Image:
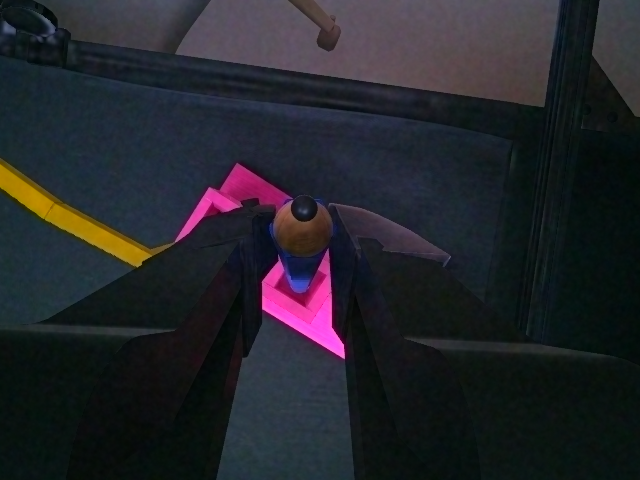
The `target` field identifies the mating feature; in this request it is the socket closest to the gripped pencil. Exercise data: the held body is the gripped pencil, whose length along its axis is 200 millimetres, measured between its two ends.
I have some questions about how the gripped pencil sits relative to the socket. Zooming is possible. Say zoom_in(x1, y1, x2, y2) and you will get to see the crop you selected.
zoom_in(260, 220, 370, 330)
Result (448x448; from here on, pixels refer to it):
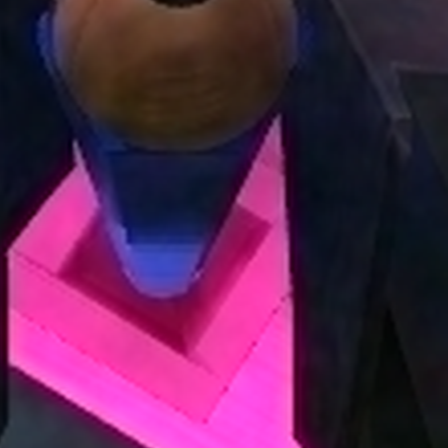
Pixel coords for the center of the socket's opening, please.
(163, 251)
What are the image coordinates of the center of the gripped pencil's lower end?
(162, 257)
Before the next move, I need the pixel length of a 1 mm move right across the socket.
7.6
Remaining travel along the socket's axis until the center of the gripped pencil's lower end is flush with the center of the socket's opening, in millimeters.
Unclear when looking along the axis: about 0 to 26 mm. A look from the side would settle it.
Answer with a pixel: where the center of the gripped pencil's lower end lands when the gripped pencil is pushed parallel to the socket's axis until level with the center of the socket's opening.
(162, 254)
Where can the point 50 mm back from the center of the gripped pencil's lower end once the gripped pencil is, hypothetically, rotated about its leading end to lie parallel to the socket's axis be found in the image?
(185, 325)
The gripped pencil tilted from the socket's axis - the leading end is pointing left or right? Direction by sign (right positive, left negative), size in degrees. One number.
2
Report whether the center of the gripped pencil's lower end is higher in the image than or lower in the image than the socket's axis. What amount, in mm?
lower, 0.5 mm
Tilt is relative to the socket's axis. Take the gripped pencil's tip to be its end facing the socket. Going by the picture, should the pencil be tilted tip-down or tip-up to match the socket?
tip-up
